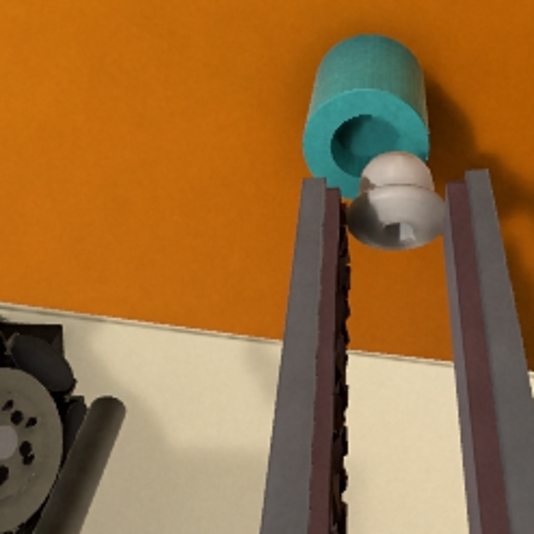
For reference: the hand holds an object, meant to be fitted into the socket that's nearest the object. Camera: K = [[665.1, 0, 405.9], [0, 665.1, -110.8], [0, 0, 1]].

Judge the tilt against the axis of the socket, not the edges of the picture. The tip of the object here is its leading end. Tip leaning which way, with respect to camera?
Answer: Toward the camera.
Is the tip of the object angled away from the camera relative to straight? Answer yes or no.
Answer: no
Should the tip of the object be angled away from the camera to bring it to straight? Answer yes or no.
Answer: yes
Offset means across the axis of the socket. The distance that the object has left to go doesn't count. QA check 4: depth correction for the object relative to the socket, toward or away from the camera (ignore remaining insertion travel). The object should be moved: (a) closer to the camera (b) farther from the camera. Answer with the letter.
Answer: b
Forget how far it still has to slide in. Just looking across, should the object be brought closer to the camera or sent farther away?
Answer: farther away
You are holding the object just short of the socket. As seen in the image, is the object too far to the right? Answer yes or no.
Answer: Yes
